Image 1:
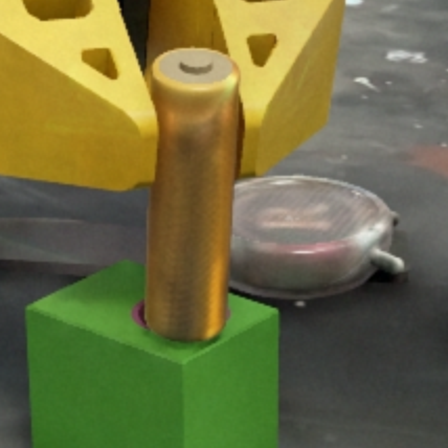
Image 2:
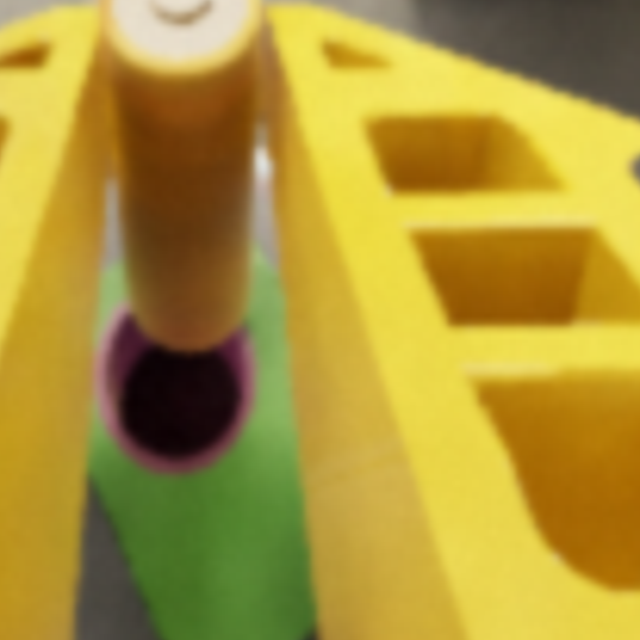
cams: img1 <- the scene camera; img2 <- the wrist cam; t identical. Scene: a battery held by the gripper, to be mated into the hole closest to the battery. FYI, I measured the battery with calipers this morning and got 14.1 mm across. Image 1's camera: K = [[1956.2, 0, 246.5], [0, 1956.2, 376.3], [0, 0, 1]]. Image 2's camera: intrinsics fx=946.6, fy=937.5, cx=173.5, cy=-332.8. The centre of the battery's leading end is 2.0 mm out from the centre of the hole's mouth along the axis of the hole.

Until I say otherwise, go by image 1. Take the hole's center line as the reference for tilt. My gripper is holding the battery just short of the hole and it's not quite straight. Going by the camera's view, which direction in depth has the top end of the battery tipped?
Toward the camera
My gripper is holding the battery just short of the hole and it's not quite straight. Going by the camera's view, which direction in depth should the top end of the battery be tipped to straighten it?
Away from the camera
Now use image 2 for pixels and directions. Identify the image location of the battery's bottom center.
[188, 284]
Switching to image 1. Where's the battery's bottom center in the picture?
[185, 321]
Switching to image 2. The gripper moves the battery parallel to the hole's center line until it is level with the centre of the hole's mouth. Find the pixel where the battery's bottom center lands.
[188, 289]
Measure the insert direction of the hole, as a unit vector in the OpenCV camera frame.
[0.04, 0.74, 0.67]
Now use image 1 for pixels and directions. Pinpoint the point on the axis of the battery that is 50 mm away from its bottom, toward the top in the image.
[196, 61]
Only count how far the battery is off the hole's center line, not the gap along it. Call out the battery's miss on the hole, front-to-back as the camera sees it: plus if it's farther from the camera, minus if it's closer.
-8 mm
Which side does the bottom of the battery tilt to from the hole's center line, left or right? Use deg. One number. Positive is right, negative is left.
-2
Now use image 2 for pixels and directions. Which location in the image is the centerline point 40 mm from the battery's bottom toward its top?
[182, 64]
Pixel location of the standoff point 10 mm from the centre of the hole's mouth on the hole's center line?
[172, 345]
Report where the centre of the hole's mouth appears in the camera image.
[175, 369]
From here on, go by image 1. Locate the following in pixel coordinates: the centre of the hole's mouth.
[180, 312]
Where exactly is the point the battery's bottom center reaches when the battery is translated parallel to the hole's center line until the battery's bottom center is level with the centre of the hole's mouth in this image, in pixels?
[186, 331]
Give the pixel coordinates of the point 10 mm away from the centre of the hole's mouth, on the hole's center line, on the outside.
[180, 260]
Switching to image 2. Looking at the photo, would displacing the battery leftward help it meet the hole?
Yes
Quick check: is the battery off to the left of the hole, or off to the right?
It's off to the right.
